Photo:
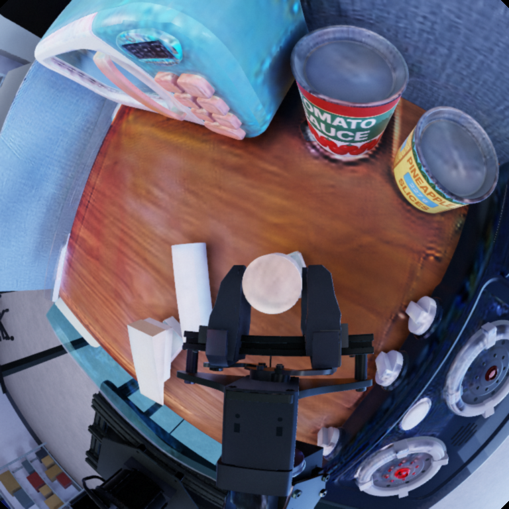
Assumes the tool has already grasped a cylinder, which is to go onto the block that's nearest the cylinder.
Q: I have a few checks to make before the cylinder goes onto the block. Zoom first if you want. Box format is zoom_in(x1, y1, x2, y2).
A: zoom_in(230, 220, 340, 330)
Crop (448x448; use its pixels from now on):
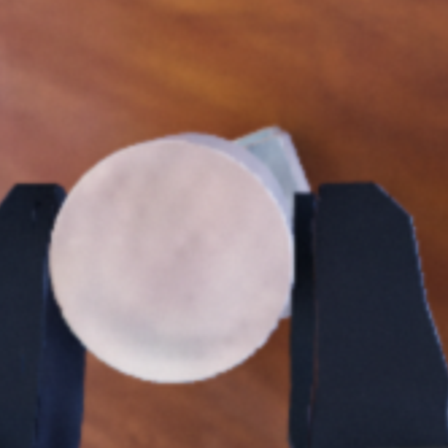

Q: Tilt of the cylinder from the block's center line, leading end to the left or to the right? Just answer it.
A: Left

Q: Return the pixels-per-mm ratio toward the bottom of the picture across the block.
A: 5.9

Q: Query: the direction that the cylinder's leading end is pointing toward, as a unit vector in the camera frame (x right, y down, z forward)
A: [0.18, -0.03, 0.98]

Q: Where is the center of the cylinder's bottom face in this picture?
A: [191, 233]

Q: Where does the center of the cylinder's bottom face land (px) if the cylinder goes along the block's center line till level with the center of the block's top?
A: [213, 218]

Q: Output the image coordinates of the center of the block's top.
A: [224, 247]

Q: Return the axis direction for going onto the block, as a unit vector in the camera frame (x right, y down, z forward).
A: [0.28, -0.04, 0.96]

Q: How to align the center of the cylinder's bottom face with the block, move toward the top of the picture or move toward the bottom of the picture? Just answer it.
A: Down

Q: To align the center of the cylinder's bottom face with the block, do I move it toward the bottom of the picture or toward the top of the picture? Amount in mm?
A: 4.9 mm down
